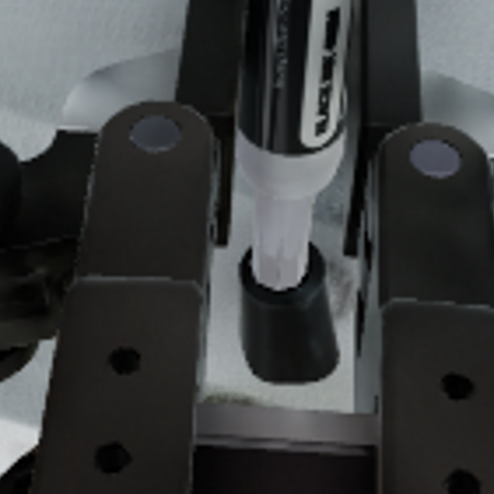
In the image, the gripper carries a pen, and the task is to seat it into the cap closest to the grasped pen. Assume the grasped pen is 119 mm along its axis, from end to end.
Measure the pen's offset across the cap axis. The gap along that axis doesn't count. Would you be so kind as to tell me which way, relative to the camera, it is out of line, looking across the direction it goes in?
Toward the camera
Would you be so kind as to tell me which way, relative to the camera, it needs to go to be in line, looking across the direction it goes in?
Away from the camera
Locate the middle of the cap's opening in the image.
(282, 268)
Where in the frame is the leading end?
(278, 267)
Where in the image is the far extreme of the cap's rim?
(279, 245)
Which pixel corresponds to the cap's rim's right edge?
(310, 265)
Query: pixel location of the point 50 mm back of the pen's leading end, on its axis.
(295, 57)
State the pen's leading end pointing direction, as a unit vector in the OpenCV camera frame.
[-0.04, 0.73, 0.68]
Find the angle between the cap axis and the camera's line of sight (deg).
36.2°
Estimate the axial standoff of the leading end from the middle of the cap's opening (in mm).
10 mm
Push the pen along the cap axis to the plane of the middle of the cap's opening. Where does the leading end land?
(282, 302)
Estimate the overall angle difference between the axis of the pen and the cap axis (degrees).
5.9°
